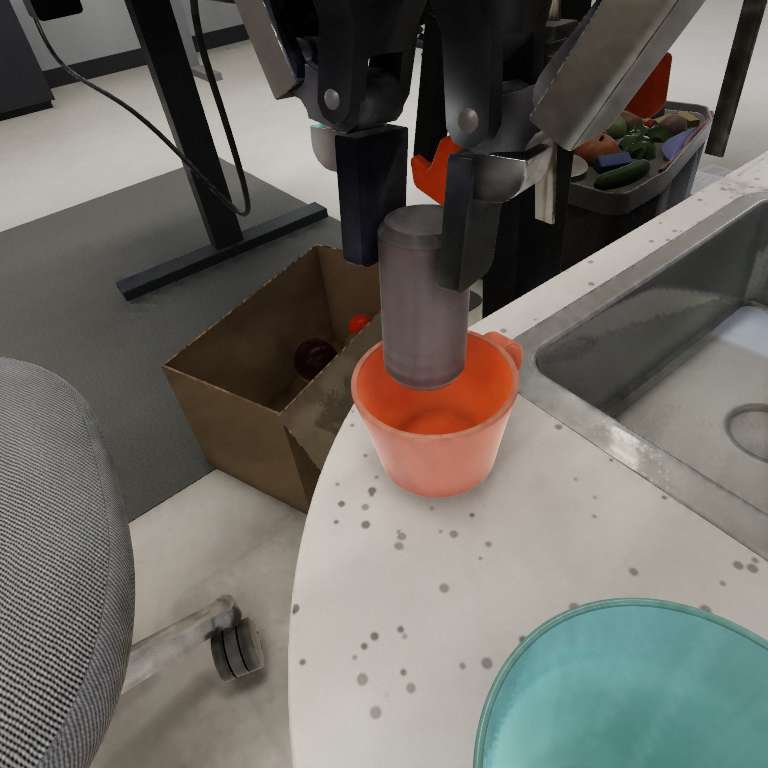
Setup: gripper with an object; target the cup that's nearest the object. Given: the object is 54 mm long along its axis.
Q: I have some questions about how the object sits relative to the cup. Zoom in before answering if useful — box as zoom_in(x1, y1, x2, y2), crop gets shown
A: zoom_in(230, 90, 620, 480)
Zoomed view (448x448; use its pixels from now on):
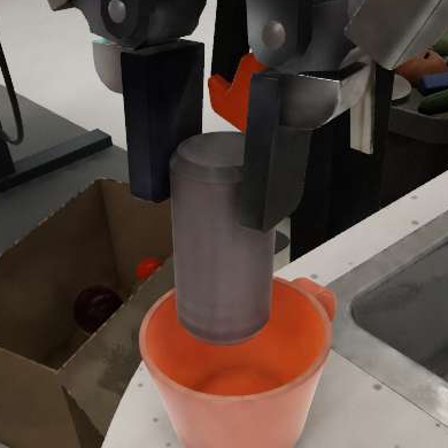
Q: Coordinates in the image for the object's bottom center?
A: (223, 321)
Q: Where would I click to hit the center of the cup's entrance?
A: (233, 328)
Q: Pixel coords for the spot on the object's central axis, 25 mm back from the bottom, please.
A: (223, 249)
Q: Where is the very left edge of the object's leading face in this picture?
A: (181, 322)
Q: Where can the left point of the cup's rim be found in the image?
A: (145, 334)
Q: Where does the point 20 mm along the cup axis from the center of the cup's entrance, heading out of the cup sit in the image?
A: (231, 276)
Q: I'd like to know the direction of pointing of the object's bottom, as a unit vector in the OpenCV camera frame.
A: [0.04, 0.79, 0.62]
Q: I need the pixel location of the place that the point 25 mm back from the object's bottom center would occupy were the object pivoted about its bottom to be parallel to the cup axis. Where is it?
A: (218, 253)
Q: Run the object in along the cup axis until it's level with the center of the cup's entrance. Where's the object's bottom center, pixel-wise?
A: (223, 328)
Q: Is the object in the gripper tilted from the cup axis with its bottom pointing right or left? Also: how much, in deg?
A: 3° left
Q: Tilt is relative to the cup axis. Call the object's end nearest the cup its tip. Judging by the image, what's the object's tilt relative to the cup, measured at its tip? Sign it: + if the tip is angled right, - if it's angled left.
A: -3°
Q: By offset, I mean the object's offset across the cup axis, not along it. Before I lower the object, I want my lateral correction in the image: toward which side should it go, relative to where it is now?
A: The right.
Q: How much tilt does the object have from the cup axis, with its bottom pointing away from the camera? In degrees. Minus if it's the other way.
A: -5
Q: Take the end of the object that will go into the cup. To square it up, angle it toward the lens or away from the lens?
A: Away from the lens
